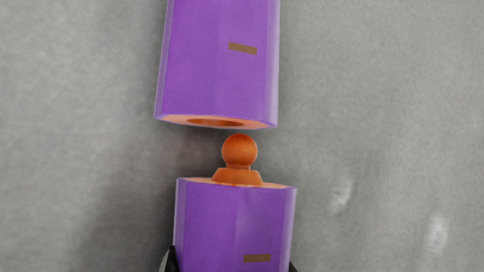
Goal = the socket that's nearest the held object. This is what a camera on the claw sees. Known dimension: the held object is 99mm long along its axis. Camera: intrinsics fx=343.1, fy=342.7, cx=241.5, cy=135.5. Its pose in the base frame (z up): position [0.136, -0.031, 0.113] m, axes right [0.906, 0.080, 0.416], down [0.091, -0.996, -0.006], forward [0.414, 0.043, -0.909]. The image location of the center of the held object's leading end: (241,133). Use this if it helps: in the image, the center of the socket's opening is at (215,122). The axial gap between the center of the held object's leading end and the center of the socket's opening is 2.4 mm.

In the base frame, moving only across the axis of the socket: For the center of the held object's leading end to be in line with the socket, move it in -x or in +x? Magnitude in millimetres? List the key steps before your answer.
Move right ≈ -7.9 mm, along [0.93, 0.01, 0.38]
Move away from the camera ≈ -4.1 mm, along [0.38, -0.02, -0.93]
x: -7.9 × 0.93 + -4.1 × 0.38 = -8.9 mm
Answer: -x, 8.9 mm
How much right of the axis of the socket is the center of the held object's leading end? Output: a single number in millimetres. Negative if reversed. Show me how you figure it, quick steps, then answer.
Leading end at (241,133), socket at (215,122)
Gap along the axis ≈ 2.4 mm
Pushed straight in, it lands at (241,125)
Its miss has a component of 26.1 px right
Scale that way ≈ 3.32 px/mm
Offset = 26.1 / 3.32 = 7.9 mm
Answer: 7.9
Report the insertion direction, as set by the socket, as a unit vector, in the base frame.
[0.00, 1.00, -0.02]
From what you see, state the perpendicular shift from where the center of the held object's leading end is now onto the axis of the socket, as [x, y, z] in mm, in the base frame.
[-8.8, 0.0, 0.8]
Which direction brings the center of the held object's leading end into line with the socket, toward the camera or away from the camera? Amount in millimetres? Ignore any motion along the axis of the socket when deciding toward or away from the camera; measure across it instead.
Unclear from this view: probably between 8.0 mm toward and 5.0 mm away. I'd look again from closer, or from another side.
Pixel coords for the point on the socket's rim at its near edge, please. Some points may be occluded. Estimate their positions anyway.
(214,119)
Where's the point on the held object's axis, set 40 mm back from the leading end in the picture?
(230,266)
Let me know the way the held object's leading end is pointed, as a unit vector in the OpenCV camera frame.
[0.08, -0.99, 0.08]
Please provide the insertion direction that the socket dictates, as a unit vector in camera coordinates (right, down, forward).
[0.07, -1.00, 0.06]
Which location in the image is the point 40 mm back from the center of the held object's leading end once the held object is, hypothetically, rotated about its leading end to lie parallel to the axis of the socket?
(231,265)
